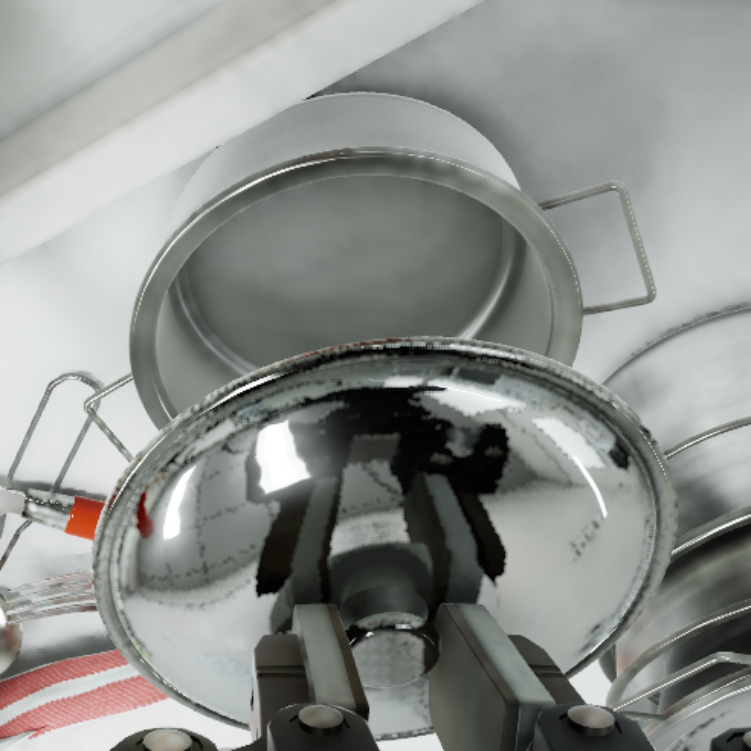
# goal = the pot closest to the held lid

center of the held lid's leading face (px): (374, 572)
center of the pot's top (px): (350, 360)
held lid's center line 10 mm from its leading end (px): (381, 617)
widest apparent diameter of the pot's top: 460 px
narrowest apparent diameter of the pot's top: 355 px
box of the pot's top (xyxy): [128, 149, 585, 509]
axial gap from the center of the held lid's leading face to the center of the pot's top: 73 mm
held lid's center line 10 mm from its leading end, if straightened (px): (378, 620)
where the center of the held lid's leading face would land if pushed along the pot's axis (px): (349, 303)
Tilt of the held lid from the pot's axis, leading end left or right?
left
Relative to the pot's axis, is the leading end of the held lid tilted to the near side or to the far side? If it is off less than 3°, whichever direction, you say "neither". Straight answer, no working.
far side
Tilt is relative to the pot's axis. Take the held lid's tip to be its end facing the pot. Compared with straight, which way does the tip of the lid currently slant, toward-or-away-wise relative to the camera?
Away from the camera
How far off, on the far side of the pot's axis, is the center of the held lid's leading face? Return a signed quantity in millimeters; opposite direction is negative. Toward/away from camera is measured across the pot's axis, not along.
-15
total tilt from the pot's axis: 5°
